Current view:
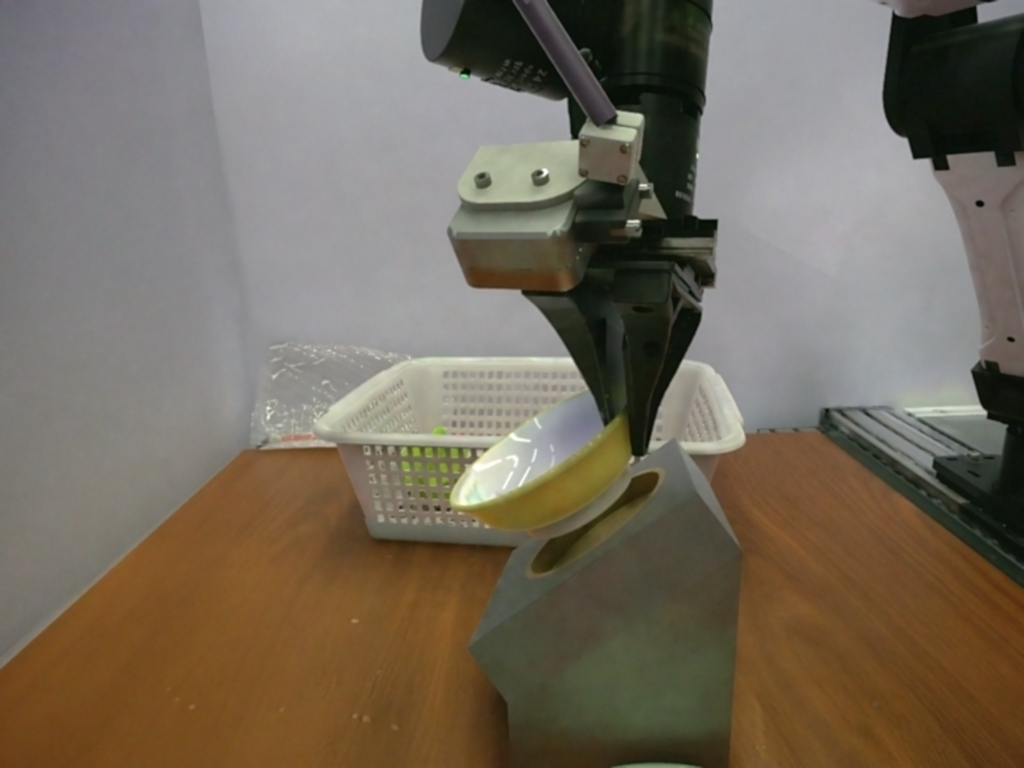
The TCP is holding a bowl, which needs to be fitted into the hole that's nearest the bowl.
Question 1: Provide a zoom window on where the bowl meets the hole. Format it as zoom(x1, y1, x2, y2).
zoom(440, 400, 670, 630)
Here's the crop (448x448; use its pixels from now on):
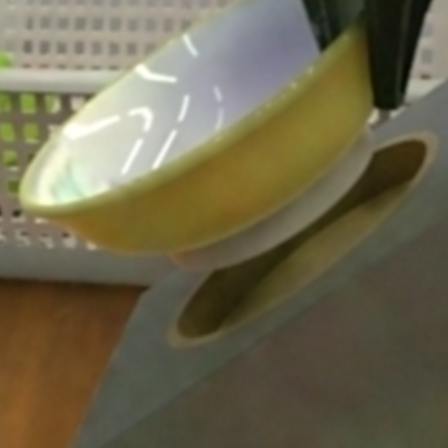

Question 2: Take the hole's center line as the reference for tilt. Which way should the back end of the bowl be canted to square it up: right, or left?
It should be canted left.

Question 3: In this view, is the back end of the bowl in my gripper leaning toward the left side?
No

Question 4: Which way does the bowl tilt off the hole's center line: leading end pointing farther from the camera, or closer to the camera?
Farther

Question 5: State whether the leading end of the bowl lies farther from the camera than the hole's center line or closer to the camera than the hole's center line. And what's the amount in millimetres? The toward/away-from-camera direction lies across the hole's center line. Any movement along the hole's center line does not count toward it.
Unclear from this view: probably between 4.0 mm closer and 6.0 mm farther. I'd look again from closer, or from another side.
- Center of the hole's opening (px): [299, 235]
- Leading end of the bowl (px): [272, 195]
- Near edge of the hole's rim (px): [323, 266]
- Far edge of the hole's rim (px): [281, 210]
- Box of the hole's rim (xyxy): [176, 139, 427, 337]
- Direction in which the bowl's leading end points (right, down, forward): [0.54, 0.83, 0.16]
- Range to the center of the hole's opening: 37.1 cm
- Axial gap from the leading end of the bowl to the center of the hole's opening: 13.1 mm
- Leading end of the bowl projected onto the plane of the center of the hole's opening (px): [299, 231]
